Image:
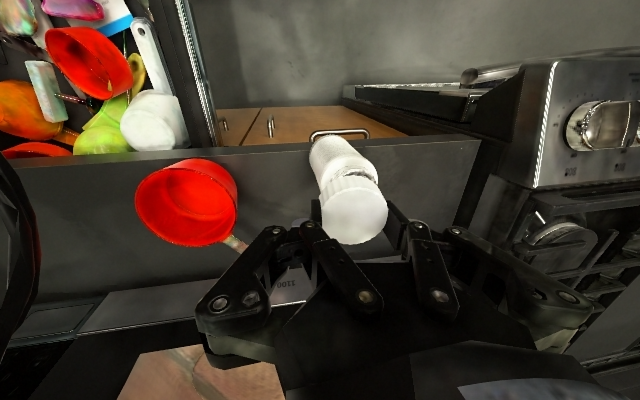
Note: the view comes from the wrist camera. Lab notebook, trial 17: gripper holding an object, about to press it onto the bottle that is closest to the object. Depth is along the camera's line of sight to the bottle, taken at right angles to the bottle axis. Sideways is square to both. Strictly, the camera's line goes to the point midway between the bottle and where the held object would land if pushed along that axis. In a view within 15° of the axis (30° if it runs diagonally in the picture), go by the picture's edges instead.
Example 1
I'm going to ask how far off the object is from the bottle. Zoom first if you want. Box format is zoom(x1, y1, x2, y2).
zoom(280, 130, 410, 260)
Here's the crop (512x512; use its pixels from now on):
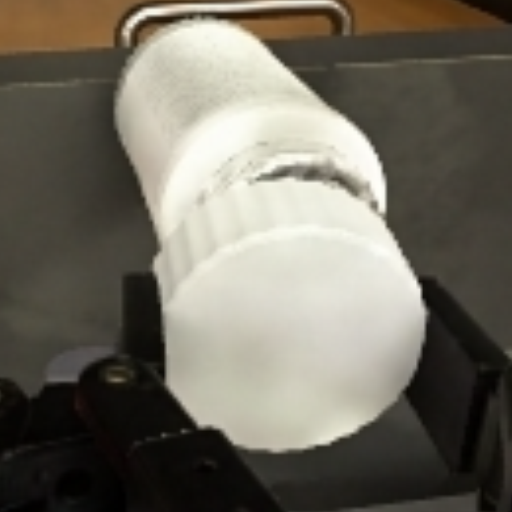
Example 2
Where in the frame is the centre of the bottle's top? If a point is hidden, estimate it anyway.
x=293, y=246
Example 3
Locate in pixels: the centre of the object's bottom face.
x=273, y=294
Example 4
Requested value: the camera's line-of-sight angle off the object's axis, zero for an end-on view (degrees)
34°
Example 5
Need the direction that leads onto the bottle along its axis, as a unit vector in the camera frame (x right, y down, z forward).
[-0.16, -0.48, 0.86]
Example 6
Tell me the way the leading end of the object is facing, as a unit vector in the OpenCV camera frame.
[-0.05, -0.51, 0.86]
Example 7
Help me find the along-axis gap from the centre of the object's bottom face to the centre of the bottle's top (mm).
11.8 mm
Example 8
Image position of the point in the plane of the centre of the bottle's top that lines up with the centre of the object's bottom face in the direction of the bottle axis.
x=258, y=266
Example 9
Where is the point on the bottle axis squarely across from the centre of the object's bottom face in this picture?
x=311, y=273
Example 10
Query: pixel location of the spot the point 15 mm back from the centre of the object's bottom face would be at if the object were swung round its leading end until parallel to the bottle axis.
x=296, y=335
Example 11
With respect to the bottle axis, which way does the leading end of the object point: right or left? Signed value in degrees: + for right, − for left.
6
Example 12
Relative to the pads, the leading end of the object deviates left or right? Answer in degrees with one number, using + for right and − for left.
-1
